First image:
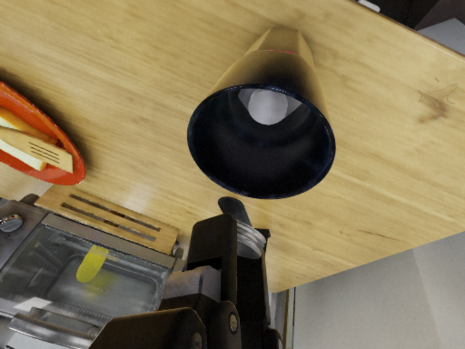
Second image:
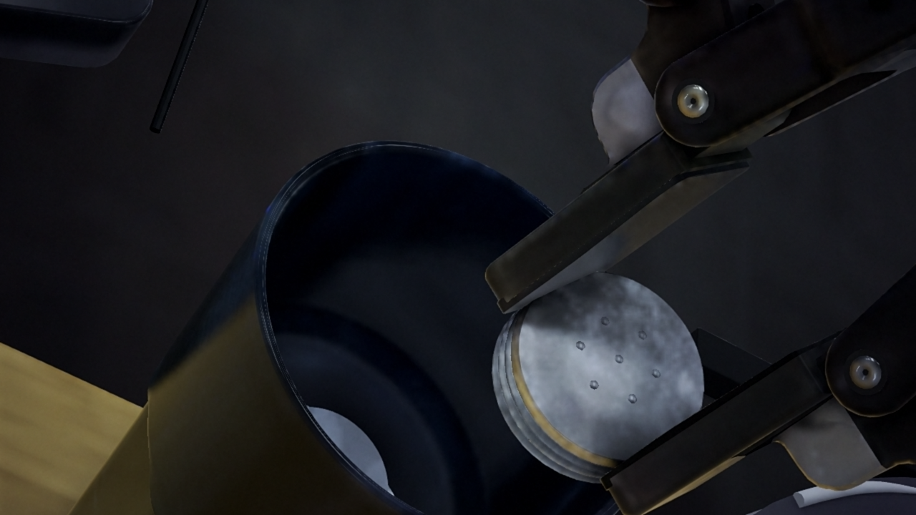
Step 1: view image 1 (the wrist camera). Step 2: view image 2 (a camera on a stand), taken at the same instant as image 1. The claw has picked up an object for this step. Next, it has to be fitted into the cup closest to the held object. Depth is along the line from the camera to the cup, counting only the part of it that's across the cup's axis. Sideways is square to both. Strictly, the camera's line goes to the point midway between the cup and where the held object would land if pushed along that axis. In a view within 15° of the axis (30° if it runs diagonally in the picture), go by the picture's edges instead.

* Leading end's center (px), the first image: (238, 230)
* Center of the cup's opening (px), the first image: (255, 155)
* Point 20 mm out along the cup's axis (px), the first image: (248, 184)
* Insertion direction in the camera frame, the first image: [0.23, -0.73, 0.64]
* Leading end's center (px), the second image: (587, 385)
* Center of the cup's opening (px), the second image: (464, 333)
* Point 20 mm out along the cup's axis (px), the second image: (530, 272)
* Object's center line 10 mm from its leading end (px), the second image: (616, 360)
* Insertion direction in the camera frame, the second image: [-0.52, 0.51, 0.68]
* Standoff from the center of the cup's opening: 30.7 mm
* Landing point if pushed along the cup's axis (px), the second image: (477, 477)
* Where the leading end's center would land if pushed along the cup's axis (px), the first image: (248, 186)
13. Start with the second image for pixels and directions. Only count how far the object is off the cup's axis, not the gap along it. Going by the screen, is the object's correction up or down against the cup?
The correction is up on the screen.
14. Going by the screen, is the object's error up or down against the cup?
The error is down on the screen.
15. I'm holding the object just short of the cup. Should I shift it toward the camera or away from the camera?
I should shift it away from the camera.
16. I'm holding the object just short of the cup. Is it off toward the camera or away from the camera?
It's off toward the camera.
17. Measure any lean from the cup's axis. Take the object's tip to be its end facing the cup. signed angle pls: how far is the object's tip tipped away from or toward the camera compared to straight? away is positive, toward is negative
+13°
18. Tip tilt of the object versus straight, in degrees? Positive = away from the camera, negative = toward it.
+13°
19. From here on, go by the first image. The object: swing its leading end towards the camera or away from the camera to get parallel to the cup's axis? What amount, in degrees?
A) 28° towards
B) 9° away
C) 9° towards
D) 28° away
B
